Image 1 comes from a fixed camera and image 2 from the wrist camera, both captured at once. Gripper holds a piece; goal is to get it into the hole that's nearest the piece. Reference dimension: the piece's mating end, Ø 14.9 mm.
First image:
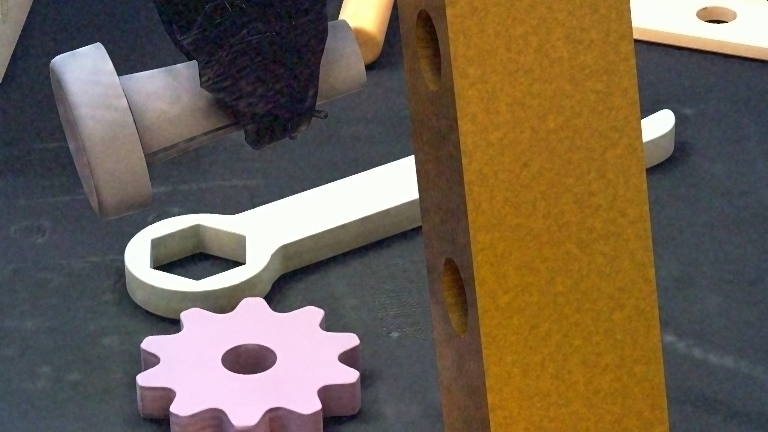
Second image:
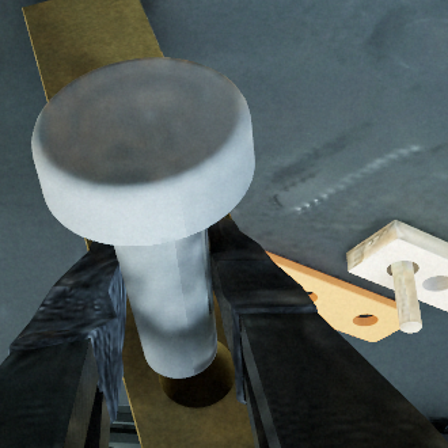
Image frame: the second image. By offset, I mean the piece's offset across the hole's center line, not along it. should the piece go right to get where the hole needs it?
yes

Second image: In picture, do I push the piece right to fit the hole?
Yes

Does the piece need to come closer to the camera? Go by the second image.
No.

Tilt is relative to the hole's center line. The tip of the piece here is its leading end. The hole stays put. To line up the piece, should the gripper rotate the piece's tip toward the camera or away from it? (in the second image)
Rotate the tip 9° away from the camera.

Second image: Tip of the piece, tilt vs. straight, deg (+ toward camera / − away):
9°

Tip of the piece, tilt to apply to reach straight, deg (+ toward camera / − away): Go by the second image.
-9°
